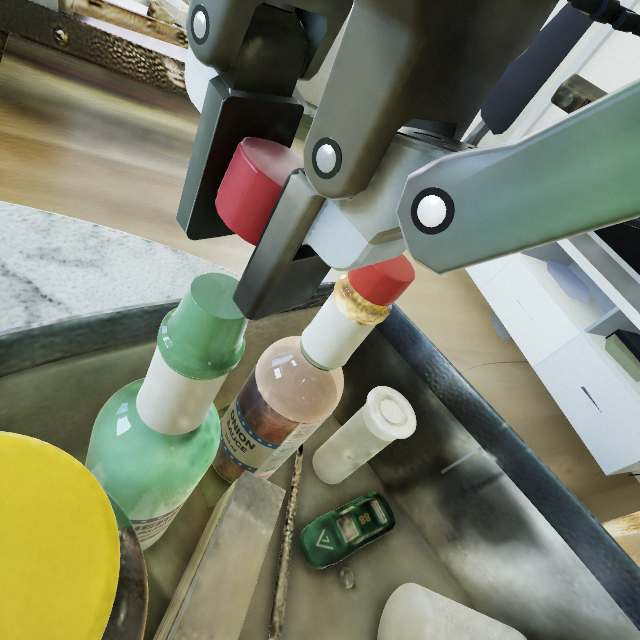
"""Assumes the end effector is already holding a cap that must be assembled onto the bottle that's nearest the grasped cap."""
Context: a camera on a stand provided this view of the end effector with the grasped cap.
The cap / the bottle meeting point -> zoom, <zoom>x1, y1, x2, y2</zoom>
<zoom>110, 100, 320, 310</zoom>
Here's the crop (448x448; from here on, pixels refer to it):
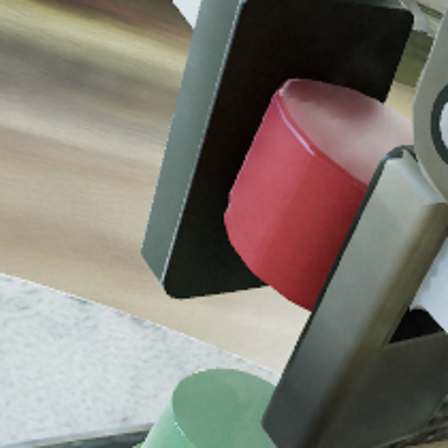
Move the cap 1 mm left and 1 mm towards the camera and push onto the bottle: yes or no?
No. Tilt the cap's tail end 4° left and 2° towards the camera, pivoting on its leading end. Then make that move, and push it straight on.
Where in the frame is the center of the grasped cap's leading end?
[324, 260]
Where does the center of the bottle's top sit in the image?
[241, 416]
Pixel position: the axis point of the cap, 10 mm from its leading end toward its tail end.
[366, 185]
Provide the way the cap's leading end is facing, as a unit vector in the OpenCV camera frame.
[-0.52, 0.63, 0.57]
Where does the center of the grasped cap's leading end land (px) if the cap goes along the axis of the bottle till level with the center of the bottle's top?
[253, 413]
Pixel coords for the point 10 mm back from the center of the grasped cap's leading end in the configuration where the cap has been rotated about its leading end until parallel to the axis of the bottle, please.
[360, 183]
